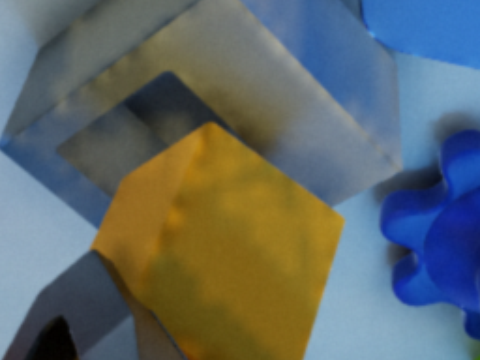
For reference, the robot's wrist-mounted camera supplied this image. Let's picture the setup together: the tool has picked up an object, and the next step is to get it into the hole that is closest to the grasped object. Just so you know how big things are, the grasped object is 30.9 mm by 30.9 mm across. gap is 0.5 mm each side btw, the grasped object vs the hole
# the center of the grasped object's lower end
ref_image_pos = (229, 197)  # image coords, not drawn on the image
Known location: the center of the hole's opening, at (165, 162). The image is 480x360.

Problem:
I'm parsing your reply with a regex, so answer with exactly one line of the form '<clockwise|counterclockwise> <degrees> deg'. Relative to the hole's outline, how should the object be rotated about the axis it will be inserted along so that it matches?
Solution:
clockwise 10 deg
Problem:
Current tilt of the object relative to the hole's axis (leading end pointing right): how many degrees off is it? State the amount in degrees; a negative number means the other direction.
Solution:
10
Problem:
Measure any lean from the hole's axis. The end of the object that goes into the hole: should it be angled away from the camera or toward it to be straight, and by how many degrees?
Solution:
Away from the camera, 14°
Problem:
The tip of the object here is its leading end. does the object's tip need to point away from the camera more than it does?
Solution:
yes
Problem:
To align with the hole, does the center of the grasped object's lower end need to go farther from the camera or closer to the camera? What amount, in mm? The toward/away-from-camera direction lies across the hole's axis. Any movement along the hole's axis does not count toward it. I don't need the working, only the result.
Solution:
farther, 6 mm
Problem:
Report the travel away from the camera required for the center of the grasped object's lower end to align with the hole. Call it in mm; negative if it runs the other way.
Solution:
6
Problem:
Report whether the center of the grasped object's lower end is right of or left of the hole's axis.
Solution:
right
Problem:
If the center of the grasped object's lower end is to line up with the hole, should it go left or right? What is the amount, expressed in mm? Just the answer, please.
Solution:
left, 13 mm
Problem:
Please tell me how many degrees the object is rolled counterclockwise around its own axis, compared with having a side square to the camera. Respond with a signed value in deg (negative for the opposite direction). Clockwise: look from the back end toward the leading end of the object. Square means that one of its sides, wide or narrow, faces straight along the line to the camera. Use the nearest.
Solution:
-25
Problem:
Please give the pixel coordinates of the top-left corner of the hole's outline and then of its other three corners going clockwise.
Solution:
(52, 149), (168, 68), (281, 175), (163, 242)
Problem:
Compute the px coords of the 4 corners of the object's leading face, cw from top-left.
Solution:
(120, 178), (210, 118), (348, 219), (245, 263)
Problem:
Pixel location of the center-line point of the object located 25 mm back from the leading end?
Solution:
(183, 316)
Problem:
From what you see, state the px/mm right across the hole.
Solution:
5.1
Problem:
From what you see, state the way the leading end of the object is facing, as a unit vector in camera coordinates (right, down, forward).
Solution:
[0.34, -0.77, 0.54]
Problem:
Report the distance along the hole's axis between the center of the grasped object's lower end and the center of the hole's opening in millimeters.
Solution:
13 mm
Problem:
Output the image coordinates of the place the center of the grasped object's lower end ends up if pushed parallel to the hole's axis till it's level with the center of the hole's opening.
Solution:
(236, 153)
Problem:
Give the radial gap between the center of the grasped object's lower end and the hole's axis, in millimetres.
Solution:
14 mm
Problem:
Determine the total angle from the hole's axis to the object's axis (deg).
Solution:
17°
